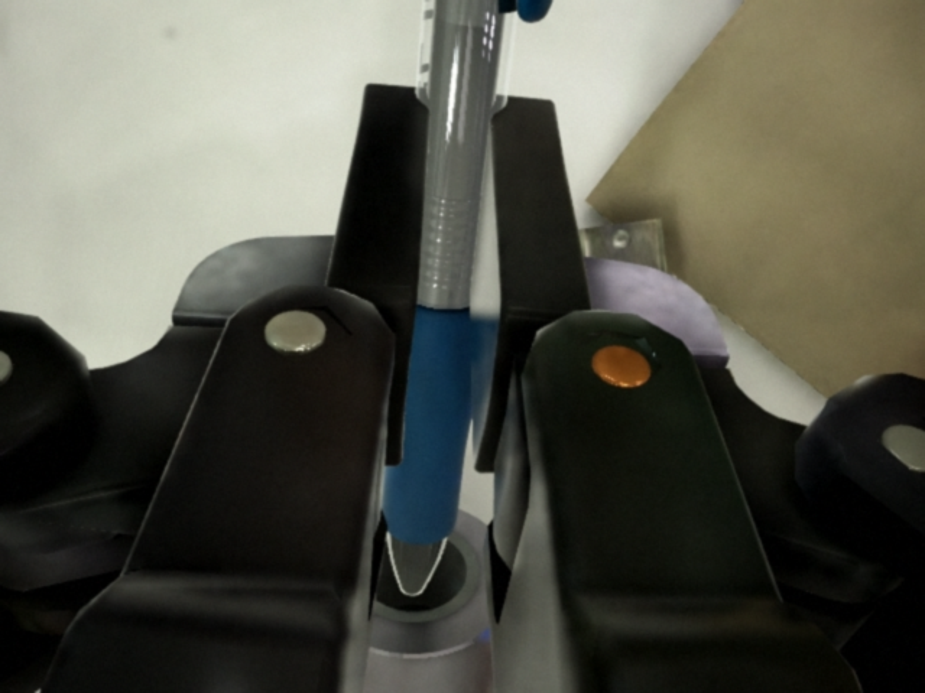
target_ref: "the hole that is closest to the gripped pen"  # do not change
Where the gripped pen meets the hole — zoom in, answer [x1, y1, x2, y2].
[260, 353, 600, 693]
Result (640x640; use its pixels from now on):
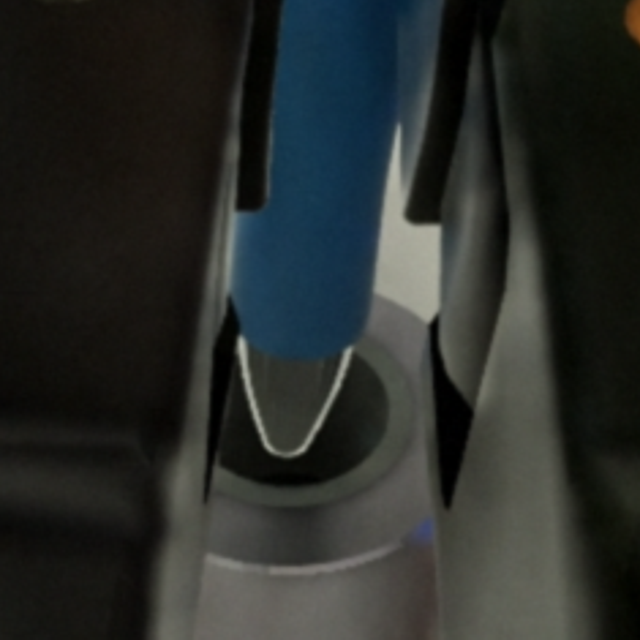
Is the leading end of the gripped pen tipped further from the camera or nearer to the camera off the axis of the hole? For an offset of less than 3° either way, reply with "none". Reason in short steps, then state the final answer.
If it were straight, the gripped pen would be seen about 42° from end-on
It's seen about 40° from end-on
Its rear end leans 42 - 40 = 2° nearer to the camera, so its leading end points further from the camera
=> none
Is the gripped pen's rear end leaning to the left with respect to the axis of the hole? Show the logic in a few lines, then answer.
Leading end at x=285, y=438
30 mm back along its center line: x=315, y=167
If it were straight, that would be at x=292, y=158
The difference has a component of 22.3 px to the right
At about 13.51 px/mm, that's 22.3 / 13.51 = 1.7 mm
Its rear end leans asin(1.7 / 30) = 3° that way, so its leading end points to the left
=> No
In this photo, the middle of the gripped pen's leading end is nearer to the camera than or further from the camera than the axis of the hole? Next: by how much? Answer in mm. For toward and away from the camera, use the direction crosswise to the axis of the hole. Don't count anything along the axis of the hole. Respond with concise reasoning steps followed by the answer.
Leading end at x=285, y=438, hole at x=289, y=406
Gap along the axis ≈ 0.4 mm
Pushed straight in, it lands at x=285, y=442
Its miss has a component of 35.8 px nearer to the camera
Scale that way ≈ 8.97 px/mm
Offset = 35.8 / 8.97 = 4.0 mm
=> Nearer, 4.0 mm
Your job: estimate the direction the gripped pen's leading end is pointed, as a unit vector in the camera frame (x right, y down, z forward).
[-0.11, 0.83, 0.55]
